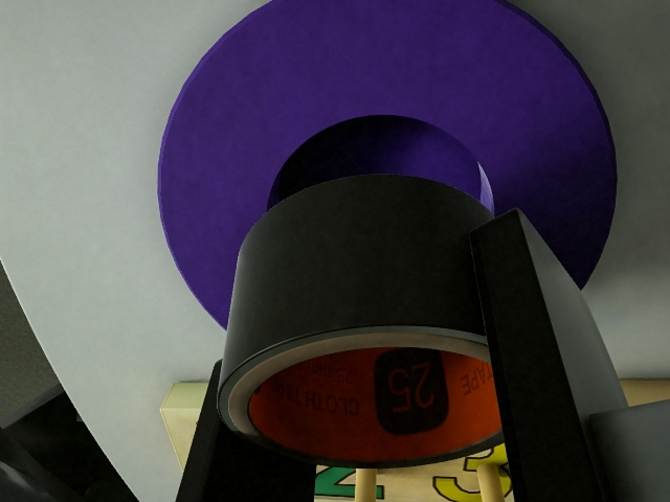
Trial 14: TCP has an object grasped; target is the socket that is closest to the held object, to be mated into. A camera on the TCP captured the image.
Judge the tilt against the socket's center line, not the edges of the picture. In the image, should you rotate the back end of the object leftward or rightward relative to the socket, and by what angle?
Leftward, 4°
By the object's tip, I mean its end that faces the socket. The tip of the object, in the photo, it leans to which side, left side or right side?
left
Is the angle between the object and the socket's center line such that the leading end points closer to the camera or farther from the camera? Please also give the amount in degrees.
19° closer
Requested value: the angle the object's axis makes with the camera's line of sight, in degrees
51
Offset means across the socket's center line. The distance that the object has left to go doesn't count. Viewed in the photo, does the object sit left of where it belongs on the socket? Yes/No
Yes
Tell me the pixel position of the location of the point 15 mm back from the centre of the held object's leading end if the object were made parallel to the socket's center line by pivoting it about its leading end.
(368, 329)
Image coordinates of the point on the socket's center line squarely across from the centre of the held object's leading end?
(376, 279)
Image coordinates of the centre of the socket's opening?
(377, 228)
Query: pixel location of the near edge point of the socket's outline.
(381, 113)
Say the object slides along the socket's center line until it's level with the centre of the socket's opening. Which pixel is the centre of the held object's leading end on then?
(372, 224)
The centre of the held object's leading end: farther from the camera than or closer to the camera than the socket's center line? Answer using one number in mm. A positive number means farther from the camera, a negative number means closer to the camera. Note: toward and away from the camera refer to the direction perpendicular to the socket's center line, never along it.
-0.7
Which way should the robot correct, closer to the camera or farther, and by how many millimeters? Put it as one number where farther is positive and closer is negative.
+0.7 mm
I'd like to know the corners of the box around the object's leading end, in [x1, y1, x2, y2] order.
[238, 171, 508, 344]
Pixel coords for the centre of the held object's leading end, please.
(370, 275)
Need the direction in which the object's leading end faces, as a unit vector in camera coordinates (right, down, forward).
[0.00, -0.75, 0.66]
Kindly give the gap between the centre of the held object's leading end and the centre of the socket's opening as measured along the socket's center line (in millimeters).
19.6
